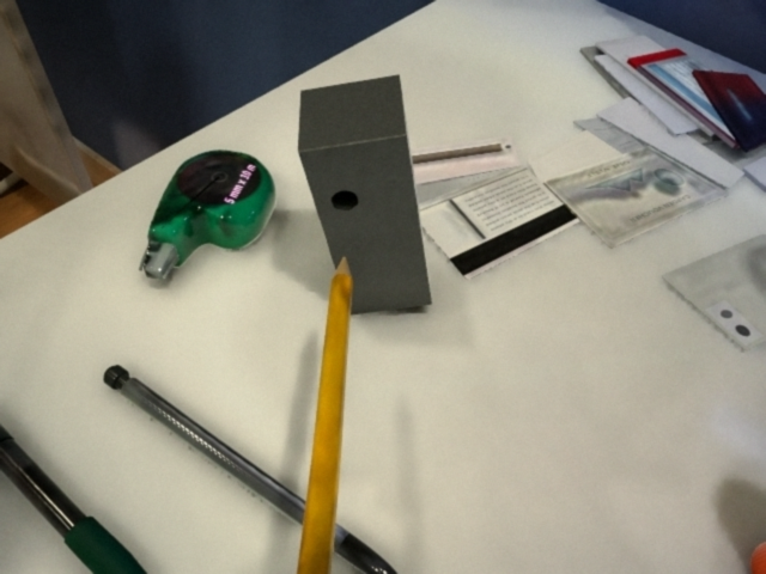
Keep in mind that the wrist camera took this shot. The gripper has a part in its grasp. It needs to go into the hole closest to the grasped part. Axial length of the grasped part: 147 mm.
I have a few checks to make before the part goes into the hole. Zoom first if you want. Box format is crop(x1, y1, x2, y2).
crop(200, 160, 430, 390)
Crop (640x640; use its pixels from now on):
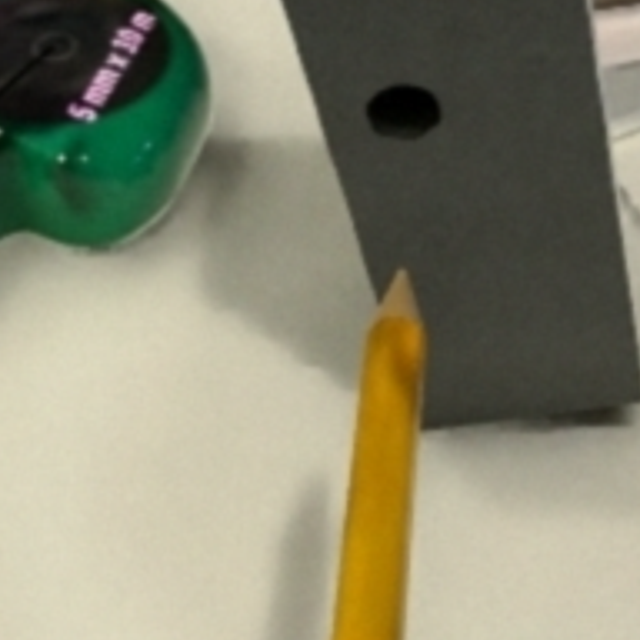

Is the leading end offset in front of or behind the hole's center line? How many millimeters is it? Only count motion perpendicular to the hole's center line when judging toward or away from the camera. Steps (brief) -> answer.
Leading end at [402, 270], hole at [403, 113]
Gap along the axis ≈ 27.1 mm
Pushed straight in, it lands at [400, 123]
Its miss has a component of 10.1 px away from the viewer
Scale that way ≈ 5.46 px/mm
Offset = 10.1 / 5.46 = 1.8 mm
So: behind, 1.8 mm

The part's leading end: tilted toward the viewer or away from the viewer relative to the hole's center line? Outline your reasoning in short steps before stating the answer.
If it were straight, the part would be seen about 48° from end-on
It's seen about 36° from end-on
Its rear end leans 48 - 36 = 12° toward the viewer, so its leading end points away from the viewer
So: away

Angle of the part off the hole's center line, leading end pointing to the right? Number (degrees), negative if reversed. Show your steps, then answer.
Leading end at [402, 270]
50 mm back along its center line: [376, 549]
If it were straight, that would be at [408, 610]
The difference has a component of 30.3 px to the left
At about 9.38 px/mm, that's 30.3 / 9.38 = 3.2 mm
Its rear end leans asin(3.2 / 50) = 4° that way, so its leading end points to the right
So: 4
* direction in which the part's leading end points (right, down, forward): [0.01, -0.62, 0.79]
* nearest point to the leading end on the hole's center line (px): [406, 260]
